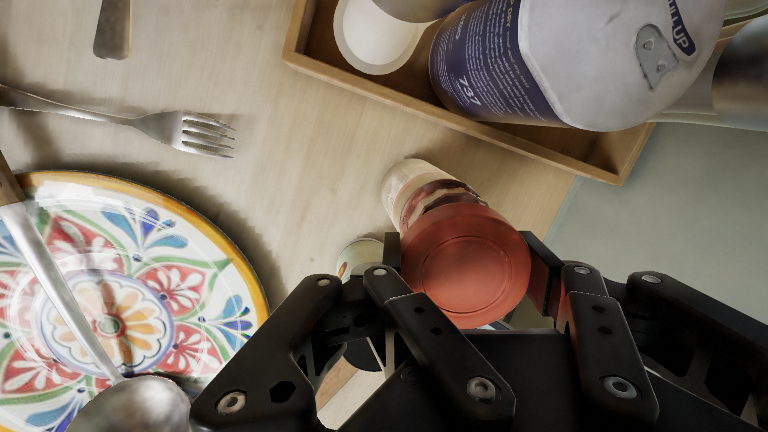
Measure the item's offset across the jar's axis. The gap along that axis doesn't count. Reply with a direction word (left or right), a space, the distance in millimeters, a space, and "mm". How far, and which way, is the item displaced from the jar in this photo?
left 10.9 mm
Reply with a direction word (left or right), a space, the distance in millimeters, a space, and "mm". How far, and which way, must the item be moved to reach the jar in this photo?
right 10.9 mm
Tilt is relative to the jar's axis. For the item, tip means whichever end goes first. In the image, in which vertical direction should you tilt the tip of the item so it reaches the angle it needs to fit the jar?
Down
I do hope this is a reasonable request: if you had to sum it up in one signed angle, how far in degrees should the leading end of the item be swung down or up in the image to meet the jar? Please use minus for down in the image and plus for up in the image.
-5°
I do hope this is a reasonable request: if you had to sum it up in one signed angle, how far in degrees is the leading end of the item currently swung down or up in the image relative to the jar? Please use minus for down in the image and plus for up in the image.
+5°
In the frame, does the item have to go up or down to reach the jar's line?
It has to go down in the frame.
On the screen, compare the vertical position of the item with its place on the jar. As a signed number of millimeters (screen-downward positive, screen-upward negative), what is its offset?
-2.1 mm
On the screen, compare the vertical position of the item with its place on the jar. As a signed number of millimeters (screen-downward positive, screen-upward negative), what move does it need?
+2.1 mm
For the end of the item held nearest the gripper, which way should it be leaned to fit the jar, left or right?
right
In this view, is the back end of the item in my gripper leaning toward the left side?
Yes
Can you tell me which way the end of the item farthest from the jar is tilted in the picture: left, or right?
Left
